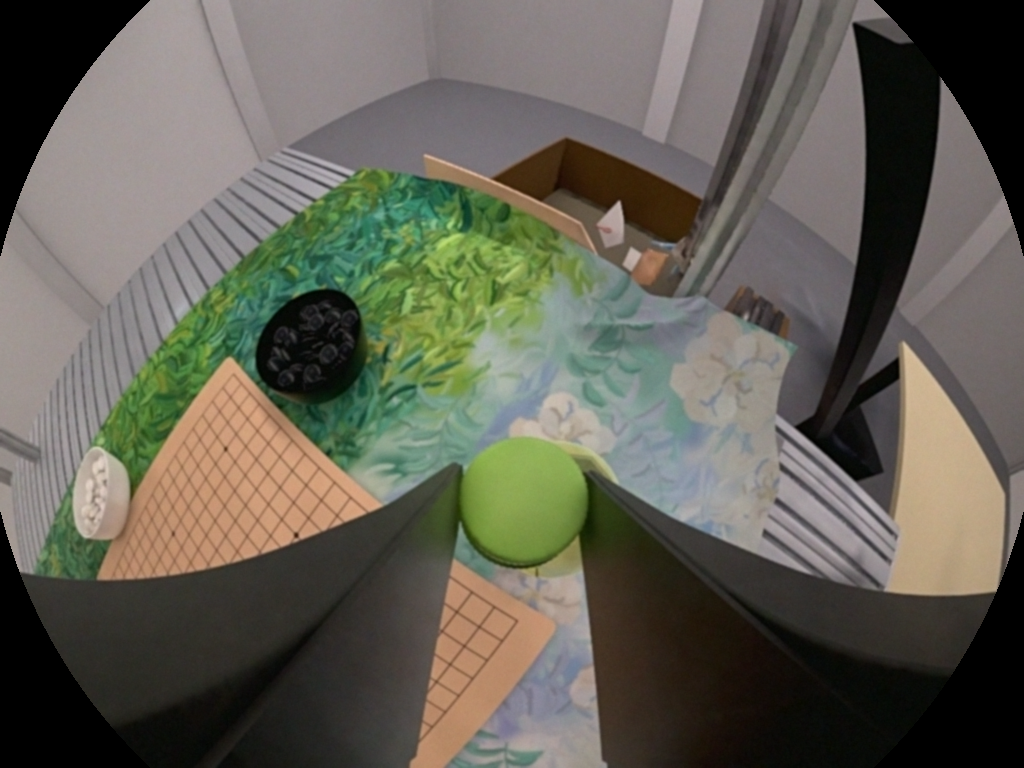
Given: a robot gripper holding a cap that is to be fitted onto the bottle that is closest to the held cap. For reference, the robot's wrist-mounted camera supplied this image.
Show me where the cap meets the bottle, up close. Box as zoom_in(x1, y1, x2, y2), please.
zoom_in(410, 340, 730, 660)
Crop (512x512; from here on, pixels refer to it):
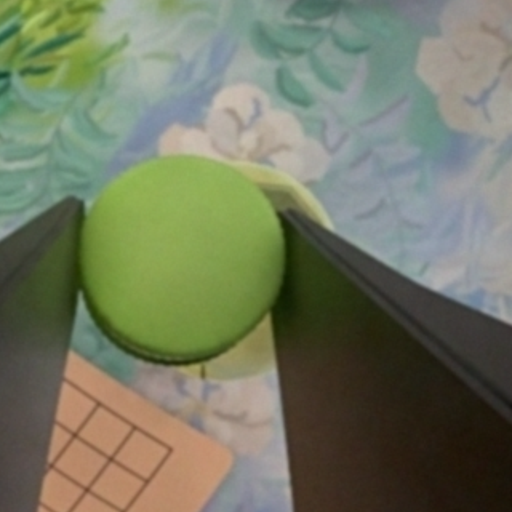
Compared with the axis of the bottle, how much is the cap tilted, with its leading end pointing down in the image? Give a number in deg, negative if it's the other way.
0.7
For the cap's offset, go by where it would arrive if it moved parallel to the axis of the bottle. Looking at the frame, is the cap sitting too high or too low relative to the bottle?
Too low
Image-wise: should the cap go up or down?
Up
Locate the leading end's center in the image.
[175, 270]
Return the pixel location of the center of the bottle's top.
[263, 241]
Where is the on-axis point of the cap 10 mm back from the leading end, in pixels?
[179, 262]
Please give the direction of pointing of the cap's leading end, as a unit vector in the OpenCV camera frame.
[-0.04, 0.45, 0.89]
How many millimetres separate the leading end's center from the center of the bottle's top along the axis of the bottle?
Hard to tell from nearly end-on: probably 9 to 22 mm. A look from the side would help.
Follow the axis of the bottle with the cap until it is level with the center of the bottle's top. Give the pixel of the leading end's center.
[172, 279]
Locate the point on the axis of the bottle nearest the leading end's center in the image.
[279, 226]
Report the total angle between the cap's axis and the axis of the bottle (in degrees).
1.6
